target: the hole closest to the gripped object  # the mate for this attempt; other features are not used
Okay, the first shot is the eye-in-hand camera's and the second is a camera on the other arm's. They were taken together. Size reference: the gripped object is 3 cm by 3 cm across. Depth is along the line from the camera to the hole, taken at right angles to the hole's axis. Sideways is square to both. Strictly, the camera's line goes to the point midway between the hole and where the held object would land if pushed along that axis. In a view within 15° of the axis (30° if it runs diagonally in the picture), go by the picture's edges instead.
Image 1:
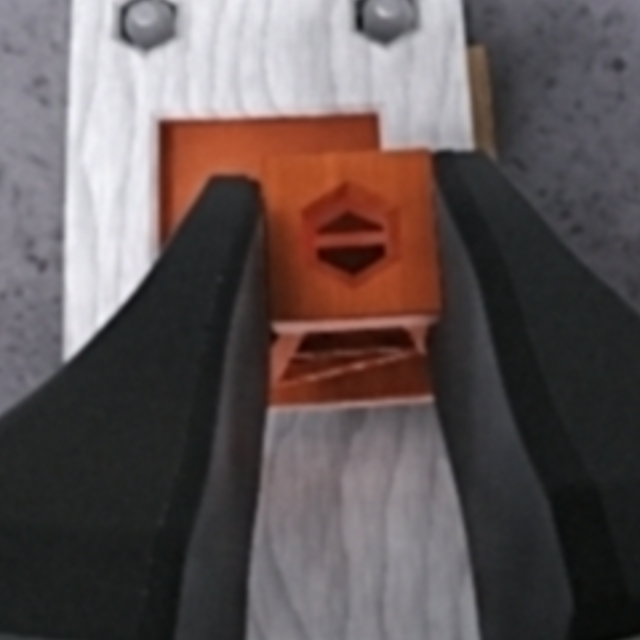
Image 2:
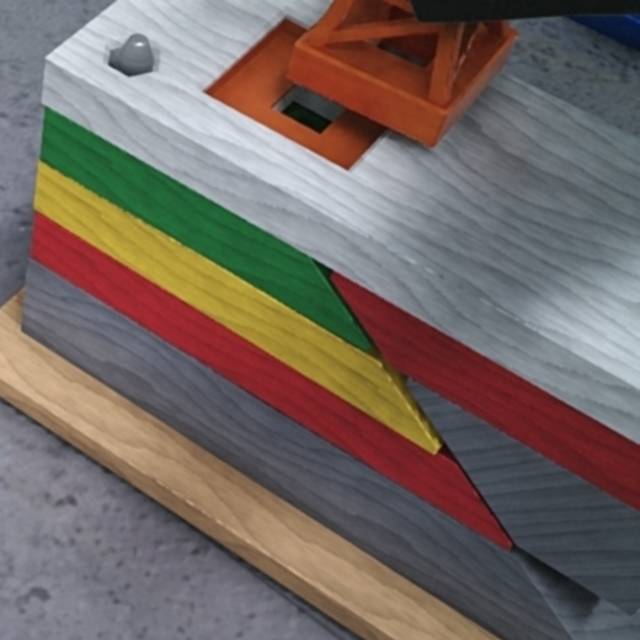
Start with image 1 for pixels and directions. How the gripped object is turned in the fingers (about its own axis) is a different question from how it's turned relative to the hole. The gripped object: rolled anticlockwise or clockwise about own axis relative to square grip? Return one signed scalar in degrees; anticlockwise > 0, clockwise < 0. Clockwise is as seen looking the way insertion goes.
1
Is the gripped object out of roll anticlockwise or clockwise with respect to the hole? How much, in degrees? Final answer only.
anticlockwise, 1 degree
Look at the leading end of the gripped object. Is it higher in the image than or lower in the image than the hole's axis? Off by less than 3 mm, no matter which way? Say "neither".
lower
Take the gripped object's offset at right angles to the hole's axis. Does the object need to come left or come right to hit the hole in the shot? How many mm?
Left, 10.5 mm
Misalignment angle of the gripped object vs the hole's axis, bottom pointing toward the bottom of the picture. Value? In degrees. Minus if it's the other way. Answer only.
2
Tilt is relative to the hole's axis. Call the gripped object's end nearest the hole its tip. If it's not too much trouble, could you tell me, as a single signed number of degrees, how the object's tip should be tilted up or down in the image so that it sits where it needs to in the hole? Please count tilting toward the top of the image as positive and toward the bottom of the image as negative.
+2°
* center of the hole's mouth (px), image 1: (271, 223)
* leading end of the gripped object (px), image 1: (349, 293)
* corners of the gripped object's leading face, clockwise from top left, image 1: (230, 189), (453, 176), (474, 396), (238, 411)
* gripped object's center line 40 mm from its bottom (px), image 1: (351, 235)
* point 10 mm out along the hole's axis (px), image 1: (266, 209)
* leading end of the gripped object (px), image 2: (395, 74)
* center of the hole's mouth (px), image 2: (317, 84)
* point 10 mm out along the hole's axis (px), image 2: (332, 38)
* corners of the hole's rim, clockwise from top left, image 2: (197, 88), (287, 7), (433, 80), (349, 170)
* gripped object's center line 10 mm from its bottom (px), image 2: (411, 27)
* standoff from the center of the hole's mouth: 2.0 mm
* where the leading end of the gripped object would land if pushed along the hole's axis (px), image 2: (391, 83)
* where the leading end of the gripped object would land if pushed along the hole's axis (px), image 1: (349, 295)
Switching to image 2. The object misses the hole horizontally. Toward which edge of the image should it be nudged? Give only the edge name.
left
